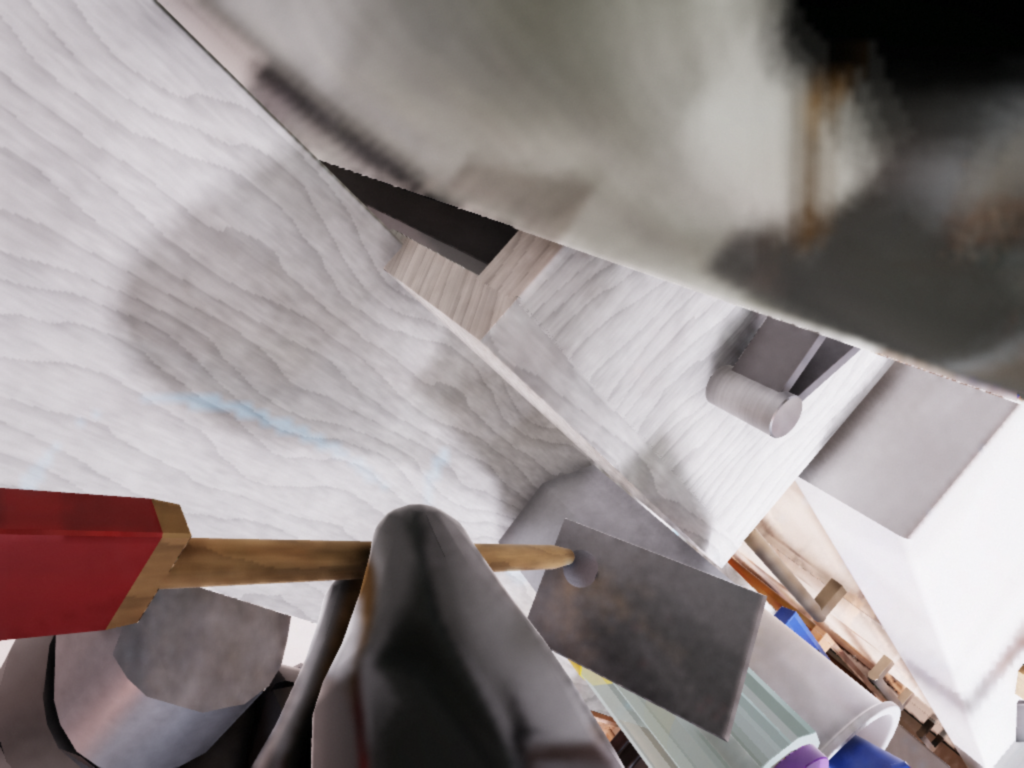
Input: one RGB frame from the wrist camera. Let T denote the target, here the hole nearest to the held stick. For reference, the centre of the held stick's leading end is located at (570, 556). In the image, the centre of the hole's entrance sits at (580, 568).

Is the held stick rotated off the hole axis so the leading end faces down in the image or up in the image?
up
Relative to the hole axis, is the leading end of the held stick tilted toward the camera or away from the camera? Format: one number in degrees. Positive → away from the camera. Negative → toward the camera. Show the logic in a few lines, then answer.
Leading end at (570, 556)
50 mm back along its center line: (420, 558)
If it were straight, that would be at (481, 514)
The difference has a component of 42.5 px away from the camera
At about 5.71 px/mm, that's 42.5 / 5.71 = 7.4 mm
Its back end leans asin(7.4 / 50) = 9° that way, so its leading end points toward the camera
So: -9
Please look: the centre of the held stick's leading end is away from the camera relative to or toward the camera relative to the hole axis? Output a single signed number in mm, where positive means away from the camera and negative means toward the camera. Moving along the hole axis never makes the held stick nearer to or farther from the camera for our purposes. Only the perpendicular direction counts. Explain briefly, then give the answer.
Leading end at (570, 556), hole at (580, 568)
Gap along the axis ≈ 0.8 mm
Pushed straight in, it lands at (571, 557)
Its miss has a component of 12.7 px away from the camera
Scale that way ≈ 4.32 px/mm
Offset = 12.7 / 4.32 = 2.9 mm
So: 2.9
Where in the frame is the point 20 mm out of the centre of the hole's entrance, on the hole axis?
(554, 557)
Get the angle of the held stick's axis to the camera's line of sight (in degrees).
28 degrees
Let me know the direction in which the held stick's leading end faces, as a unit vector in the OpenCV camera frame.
[0.55, 0.24, 0.80]
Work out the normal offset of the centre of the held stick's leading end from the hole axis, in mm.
3.3 mm
